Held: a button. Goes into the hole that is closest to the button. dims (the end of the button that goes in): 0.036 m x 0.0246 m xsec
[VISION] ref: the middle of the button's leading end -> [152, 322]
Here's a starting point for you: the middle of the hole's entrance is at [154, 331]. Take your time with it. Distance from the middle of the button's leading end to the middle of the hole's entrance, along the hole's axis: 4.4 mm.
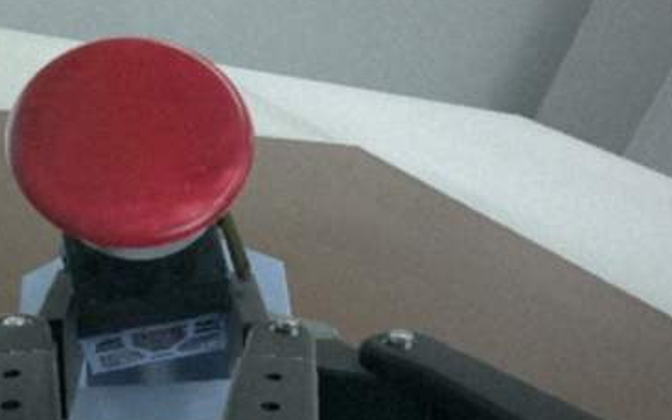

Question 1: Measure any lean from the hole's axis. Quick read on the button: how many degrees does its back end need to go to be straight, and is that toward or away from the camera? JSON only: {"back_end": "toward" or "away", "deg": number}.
{"back_end": "away", "deg": 10.1}
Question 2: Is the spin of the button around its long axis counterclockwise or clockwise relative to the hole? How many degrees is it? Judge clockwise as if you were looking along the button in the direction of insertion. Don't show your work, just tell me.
8.9° counterclockwise
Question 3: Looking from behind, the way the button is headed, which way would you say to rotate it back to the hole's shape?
Clockwise.
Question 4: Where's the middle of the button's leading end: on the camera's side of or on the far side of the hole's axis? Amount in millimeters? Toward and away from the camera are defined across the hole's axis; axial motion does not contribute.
0.2 mm to the far side
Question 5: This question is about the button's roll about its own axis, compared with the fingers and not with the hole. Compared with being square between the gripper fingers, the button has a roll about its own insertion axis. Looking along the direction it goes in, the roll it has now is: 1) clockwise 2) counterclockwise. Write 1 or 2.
2
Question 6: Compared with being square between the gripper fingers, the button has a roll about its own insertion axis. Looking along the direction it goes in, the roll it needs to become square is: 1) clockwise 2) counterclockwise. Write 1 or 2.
1
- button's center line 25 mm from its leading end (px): [145, 278]
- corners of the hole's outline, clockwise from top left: [77, 289], [229, 280], [239, 379], [71, 388]
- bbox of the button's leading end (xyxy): [78, 270, 229, 376]
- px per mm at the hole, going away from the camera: 3.2
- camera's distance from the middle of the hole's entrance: 18.4 cm
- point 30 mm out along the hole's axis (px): [144, 261]
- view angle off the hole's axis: 32.5°
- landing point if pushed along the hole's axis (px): [153, 331]
